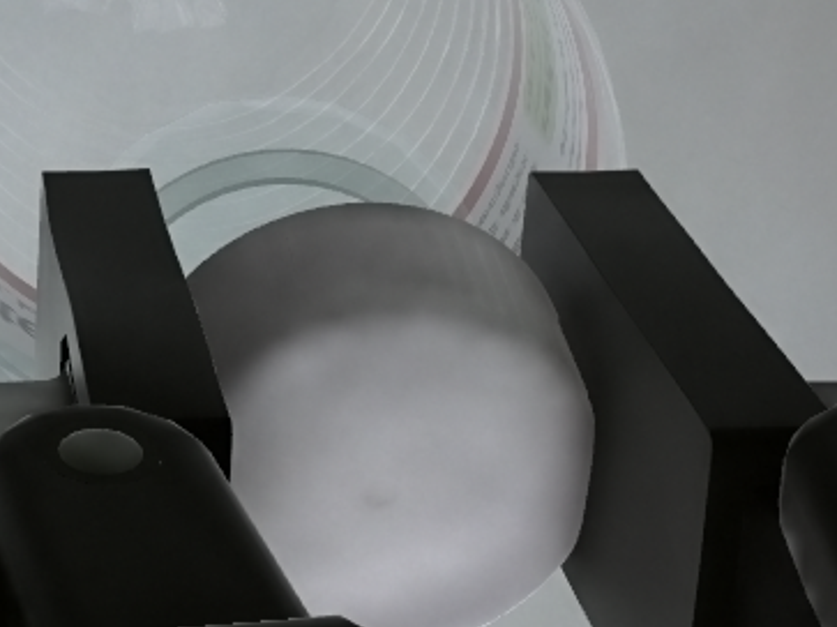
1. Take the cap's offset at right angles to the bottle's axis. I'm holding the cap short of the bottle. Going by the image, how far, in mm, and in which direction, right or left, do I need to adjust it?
4 mm, left
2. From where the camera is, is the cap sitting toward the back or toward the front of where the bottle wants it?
front
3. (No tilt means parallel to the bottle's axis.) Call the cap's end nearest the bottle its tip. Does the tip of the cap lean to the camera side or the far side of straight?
It leans to the camera side, by 14°.
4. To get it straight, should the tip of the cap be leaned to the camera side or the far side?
Lean it 14° to the far side.
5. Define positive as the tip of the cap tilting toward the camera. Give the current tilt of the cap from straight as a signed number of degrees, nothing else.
14
